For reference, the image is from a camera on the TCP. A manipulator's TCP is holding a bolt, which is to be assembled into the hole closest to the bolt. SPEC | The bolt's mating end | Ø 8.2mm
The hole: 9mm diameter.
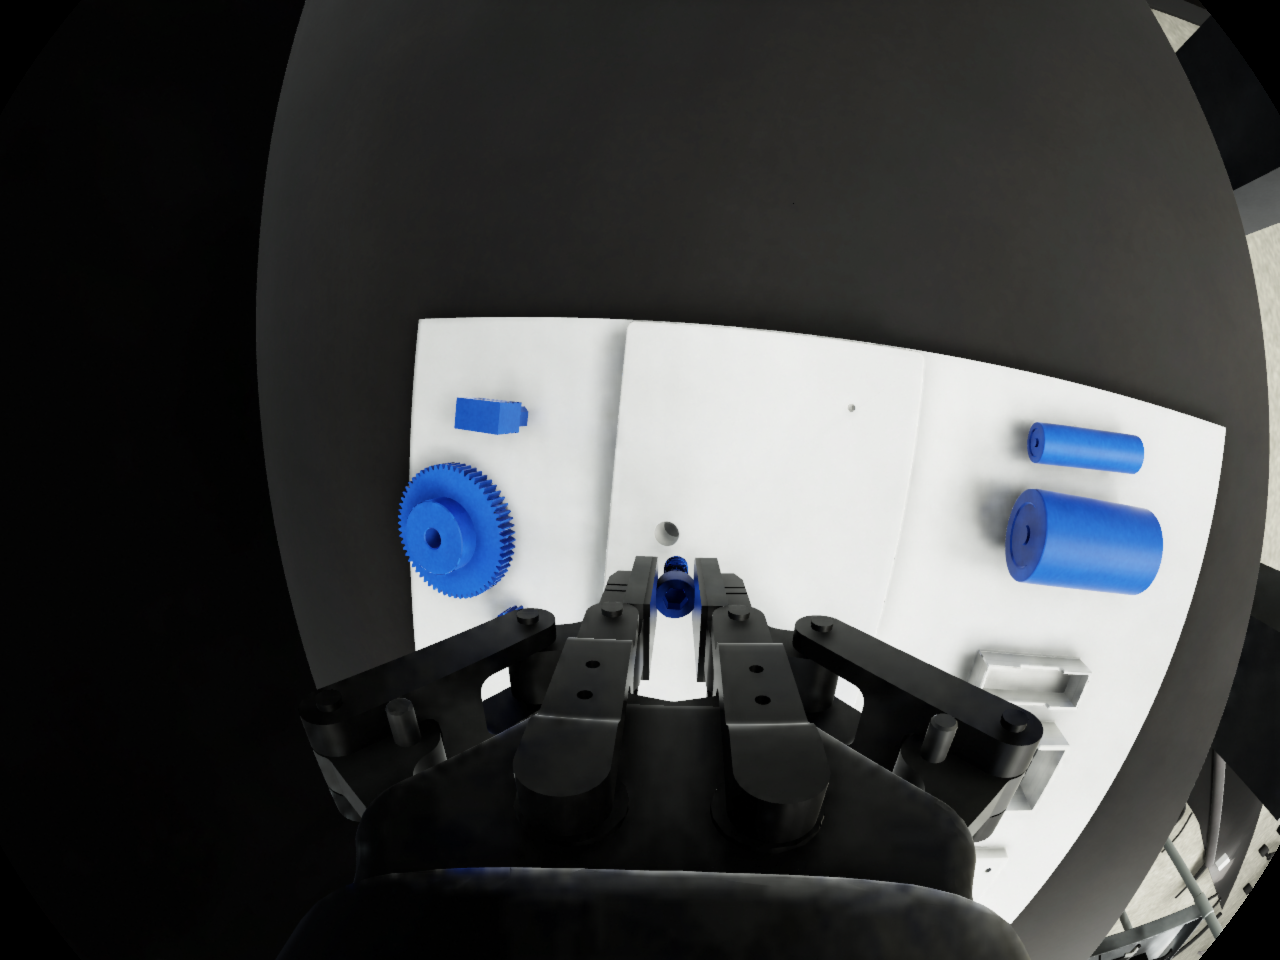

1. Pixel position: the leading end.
(676, 566)
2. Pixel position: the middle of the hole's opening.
(666, 533)
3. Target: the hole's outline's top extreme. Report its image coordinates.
(666, 521)
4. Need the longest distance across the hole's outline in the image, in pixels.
25 px
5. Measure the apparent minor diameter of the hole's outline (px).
23 px
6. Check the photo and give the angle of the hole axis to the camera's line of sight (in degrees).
20 deg
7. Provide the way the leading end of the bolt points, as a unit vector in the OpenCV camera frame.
[0.08, -0.18, 0.98]
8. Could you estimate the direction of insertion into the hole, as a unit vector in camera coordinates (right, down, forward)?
[0.30, -0.13, 0.95]
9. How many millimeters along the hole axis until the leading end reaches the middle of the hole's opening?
8.5 mm
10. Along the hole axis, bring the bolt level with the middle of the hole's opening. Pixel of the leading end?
(681, 559)
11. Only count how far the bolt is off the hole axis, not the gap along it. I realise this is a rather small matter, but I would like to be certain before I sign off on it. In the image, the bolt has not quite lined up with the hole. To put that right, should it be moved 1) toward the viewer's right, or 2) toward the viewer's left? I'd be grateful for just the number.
2
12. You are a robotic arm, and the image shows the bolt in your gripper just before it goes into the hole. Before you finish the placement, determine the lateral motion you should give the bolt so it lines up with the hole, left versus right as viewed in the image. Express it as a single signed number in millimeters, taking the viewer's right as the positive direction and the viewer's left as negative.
-5.8 mm
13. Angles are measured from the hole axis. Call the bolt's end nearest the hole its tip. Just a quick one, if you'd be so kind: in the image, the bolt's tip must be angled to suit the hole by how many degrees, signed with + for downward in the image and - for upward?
+2°
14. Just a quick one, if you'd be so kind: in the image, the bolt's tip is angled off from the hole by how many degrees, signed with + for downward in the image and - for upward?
-2°
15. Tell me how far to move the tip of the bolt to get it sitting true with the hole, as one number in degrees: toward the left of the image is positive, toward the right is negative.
-13°
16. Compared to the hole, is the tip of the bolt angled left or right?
Left.
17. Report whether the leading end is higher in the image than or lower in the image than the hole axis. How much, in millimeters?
Lower, 9.4 mm
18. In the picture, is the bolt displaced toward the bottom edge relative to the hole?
Yes
